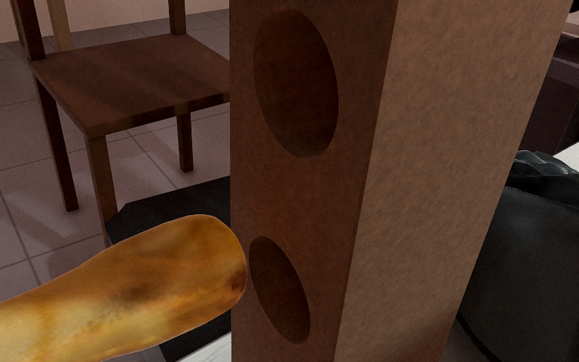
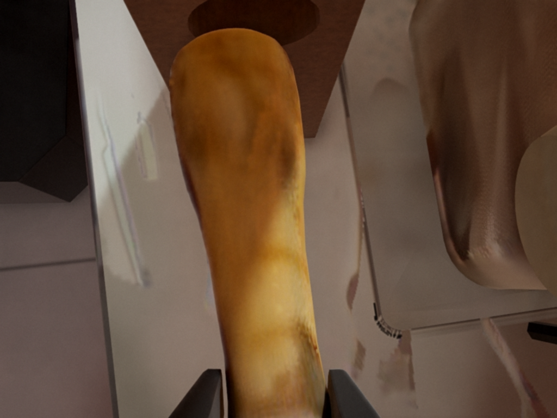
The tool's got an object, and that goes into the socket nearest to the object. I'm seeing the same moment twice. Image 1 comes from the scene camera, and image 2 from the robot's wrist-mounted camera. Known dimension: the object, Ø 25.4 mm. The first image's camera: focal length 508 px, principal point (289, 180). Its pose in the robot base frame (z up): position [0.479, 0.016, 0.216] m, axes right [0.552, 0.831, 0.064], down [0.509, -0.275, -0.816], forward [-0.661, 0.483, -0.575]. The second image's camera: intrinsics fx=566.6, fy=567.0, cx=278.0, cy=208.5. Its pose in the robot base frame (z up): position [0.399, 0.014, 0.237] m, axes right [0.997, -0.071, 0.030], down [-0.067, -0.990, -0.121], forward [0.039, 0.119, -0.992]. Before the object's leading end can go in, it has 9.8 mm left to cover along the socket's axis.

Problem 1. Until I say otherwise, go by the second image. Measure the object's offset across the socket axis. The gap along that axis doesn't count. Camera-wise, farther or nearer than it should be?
Nearer

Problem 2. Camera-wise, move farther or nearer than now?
Farther

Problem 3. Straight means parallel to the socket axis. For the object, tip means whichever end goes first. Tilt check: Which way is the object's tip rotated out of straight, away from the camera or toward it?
The tip is rotated 2° away from the camera.

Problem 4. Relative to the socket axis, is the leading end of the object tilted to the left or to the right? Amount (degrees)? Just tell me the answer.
Left, 4°
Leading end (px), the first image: (233, 251)
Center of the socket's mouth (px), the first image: (277, 290)
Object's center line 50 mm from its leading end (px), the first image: (20, 343)
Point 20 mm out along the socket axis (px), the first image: (209, 320)
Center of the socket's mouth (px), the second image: (254, 23)
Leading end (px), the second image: (226, 41)
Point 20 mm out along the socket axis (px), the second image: (260, 107)
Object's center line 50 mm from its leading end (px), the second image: (261, 287)
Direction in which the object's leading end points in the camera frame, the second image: [-0.15, -0.98, 0.14]
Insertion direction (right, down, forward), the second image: [-0.07, -0.99, 0.12]
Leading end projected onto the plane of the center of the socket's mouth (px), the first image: (266, 238)

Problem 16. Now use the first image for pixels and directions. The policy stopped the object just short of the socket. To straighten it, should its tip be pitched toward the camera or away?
Its tip should be pitched toward the camera.
